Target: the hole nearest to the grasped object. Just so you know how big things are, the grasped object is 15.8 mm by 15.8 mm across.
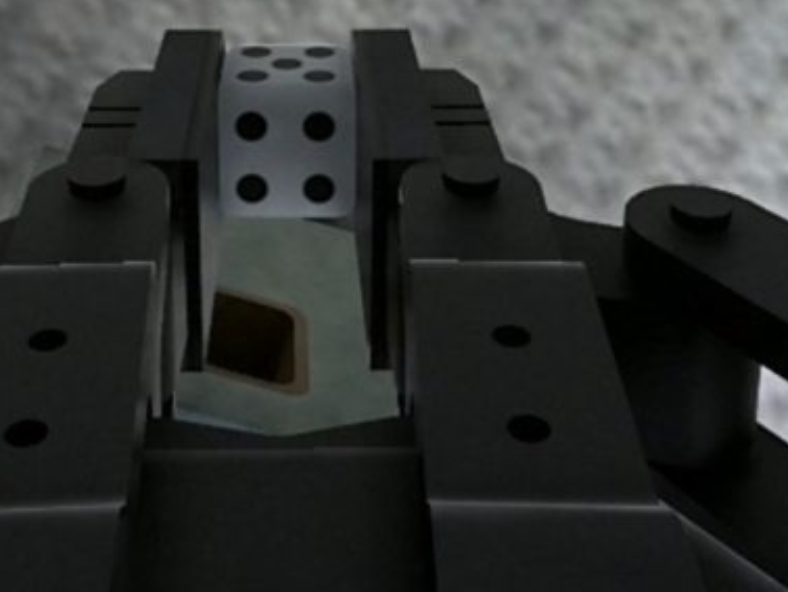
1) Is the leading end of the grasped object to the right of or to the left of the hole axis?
Right
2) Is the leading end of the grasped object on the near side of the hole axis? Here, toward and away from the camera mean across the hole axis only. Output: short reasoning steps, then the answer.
Leading end at (287, 190), hole at (219, 327)
Gap along the axis ≈ 22.7 mm
Pushed straight in, it lands at (231, 364)
Its miss has a component of 31.3 px to the near side
Scale that way ≈ 3.9 px/mm
Offset = 31.3 / 3.9 = 8.0 mm
=> Yes
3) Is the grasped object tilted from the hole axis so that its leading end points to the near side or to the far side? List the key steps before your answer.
If it were straight, the grasped object would be seen about 70° from end-on
It's seen about 63° from end-on
Its tail end leans 70 - 63 = 7° to the near side, so its leading end points to the far side
=> Far side
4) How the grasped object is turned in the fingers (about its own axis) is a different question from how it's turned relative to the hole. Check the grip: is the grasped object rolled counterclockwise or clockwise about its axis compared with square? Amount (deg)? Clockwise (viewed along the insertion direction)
1° clockwise
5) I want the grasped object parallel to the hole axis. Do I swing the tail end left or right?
Right
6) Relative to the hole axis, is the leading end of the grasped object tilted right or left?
Right
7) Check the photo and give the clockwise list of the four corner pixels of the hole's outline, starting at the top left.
(152, 272), (294, 312), (295, 389), (135, 344)
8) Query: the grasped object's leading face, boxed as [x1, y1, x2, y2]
[216, 161, 355, 223]
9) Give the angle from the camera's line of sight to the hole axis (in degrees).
64
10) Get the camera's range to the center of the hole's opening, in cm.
17.6 cm
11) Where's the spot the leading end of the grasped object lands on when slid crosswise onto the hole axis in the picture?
(272, 161)
